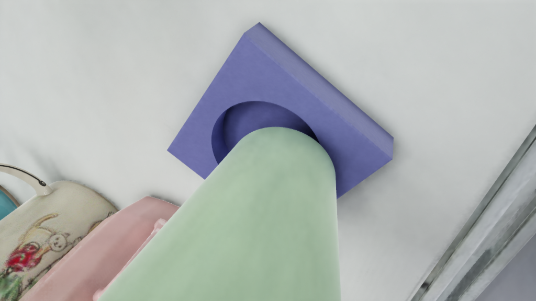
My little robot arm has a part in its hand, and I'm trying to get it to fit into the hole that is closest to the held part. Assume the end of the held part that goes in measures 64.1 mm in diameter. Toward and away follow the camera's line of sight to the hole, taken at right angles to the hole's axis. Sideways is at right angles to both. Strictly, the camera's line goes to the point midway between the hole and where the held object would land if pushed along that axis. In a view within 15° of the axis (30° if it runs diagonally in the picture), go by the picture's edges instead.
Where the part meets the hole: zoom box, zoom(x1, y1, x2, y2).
zoom(150, 31, 420, 301)
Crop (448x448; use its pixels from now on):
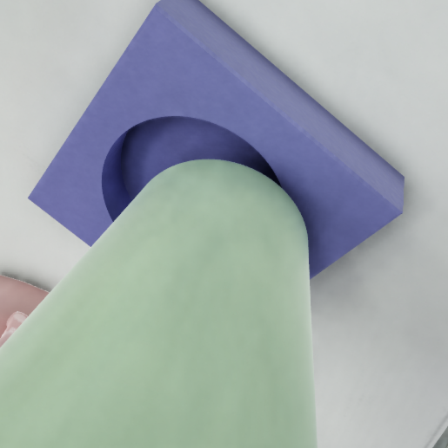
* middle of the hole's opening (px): [190, 205]
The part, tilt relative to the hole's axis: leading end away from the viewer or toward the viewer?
away
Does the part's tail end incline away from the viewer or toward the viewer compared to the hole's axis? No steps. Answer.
toward
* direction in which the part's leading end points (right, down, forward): [0.25, -0.53, 0.81]
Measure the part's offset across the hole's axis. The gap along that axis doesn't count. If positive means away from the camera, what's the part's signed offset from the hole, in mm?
+2.5 mm
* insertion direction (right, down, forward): [0.31, -0.53, 0.79]
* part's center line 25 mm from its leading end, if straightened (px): [197, 279]
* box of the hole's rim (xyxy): [101, 116, 287, 280]
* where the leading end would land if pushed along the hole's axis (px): [222, 228]
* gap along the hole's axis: 3.1 mm
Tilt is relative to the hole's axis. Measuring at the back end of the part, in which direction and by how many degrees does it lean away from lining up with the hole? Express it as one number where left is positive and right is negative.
-3°
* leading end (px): [219, 233]
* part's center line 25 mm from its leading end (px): [202, 279]
